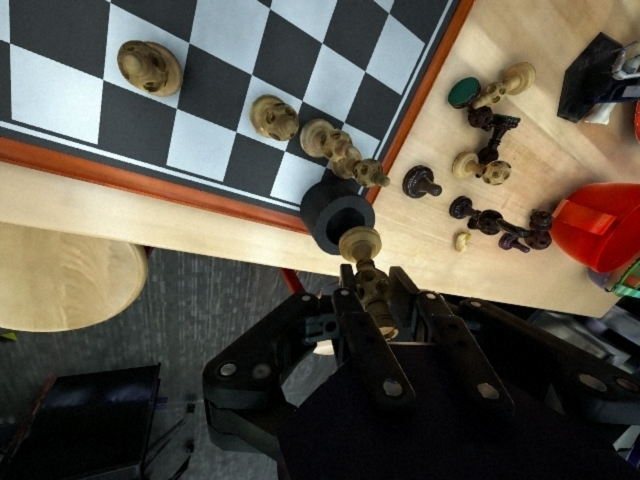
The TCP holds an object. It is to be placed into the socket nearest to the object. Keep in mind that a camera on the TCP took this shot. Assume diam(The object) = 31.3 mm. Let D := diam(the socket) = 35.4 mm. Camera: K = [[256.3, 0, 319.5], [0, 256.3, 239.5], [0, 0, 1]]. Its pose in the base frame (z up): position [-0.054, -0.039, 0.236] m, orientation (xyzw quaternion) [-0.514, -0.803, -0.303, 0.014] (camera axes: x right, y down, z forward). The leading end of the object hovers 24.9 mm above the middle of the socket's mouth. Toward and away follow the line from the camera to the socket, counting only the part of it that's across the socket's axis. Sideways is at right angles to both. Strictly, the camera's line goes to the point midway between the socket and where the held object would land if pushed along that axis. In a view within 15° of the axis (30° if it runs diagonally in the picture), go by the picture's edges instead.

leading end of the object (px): [359, 241]
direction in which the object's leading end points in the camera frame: [-0.07, -0.66, 0.75]
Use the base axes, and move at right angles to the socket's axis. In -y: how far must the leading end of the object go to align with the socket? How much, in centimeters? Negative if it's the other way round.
-0.07
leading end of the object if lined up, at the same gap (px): [359, 241]
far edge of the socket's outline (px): [357, 239]
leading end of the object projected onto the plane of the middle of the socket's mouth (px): [345, 226]
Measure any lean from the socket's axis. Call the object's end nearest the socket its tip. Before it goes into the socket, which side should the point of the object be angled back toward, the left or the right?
It should be angled back toward the left.
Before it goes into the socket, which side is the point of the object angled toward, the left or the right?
It's angled toward the right.
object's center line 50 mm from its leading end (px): [373, 295]
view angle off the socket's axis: 36.8°
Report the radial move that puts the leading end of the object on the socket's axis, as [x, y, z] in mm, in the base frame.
[0.2, 0.7, 0.0]
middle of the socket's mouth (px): [345, 227]
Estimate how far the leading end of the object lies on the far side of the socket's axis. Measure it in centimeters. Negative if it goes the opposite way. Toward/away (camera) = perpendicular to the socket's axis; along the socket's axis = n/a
-0.07
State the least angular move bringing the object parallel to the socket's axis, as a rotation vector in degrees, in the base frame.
[-8, -18, 0]
